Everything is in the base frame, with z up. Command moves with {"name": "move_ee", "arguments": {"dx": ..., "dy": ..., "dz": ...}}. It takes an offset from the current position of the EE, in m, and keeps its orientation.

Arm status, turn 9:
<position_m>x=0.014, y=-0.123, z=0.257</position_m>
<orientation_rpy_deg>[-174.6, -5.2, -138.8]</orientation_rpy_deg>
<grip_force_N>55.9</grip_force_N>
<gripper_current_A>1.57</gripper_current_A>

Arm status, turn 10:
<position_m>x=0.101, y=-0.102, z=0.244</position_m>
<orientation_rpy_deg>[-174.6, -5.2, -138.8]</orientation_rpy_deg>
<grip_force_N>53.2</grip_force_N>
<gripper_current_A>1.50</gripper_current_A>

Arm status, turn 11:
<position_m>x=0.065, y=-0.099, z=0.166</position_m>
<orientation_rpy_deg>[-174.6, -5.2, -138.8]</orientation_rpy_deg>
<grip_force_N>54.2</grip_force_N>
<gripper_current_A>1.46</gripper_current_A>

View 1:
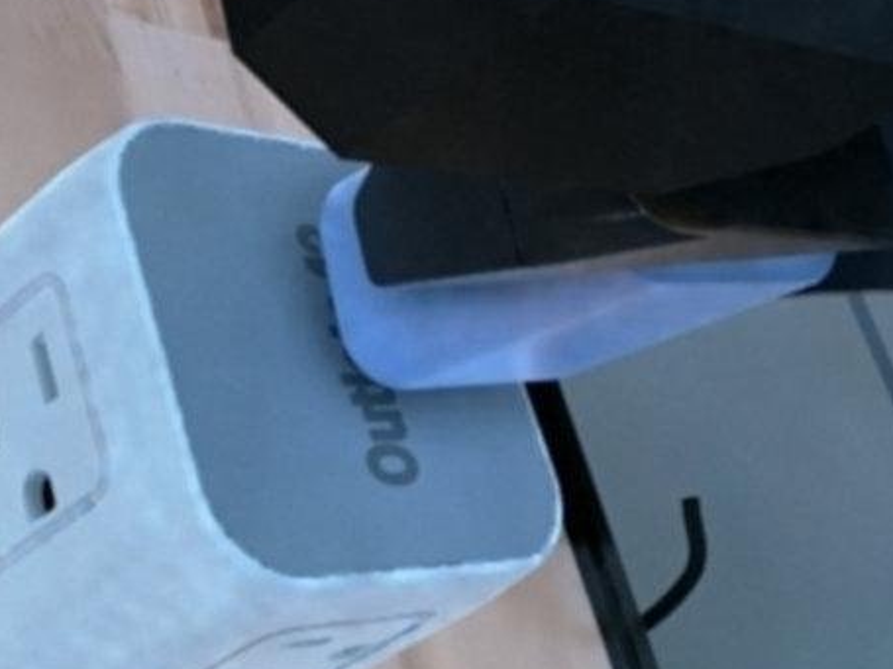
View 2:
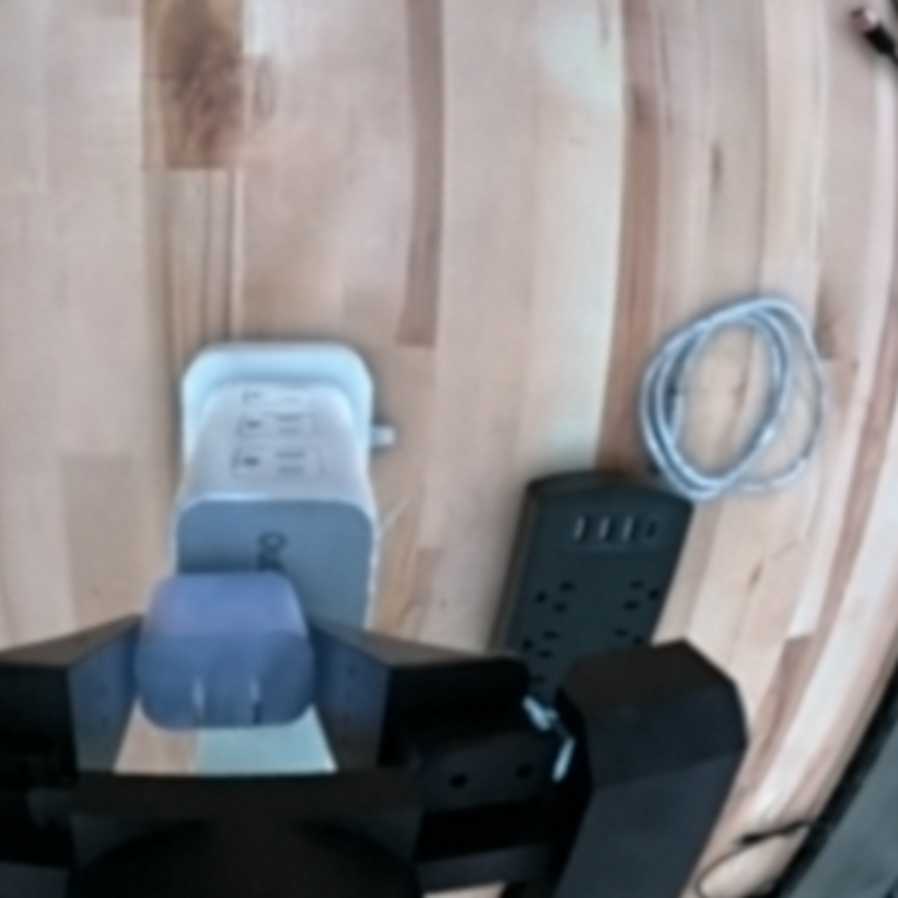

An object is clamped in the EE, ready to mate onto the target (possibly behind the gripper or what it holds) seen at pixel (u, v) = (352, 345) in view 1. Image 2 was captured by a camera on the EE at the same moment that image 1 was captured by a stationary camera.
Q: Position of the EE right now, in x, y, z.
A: x=0.065, y=-0.099, z=0.166
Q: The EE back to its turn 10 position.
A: {"name": "move_ee", "arguments": {"dx": 0.036, "dy": -0.003, "dz": 0.078}}
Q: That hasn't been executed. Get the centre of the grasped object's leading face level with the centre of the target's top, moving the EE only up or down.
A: {"name": "move_ee", "arguments": {"dx": 0.000, "dy": 0.000, "dz": -0.007}}
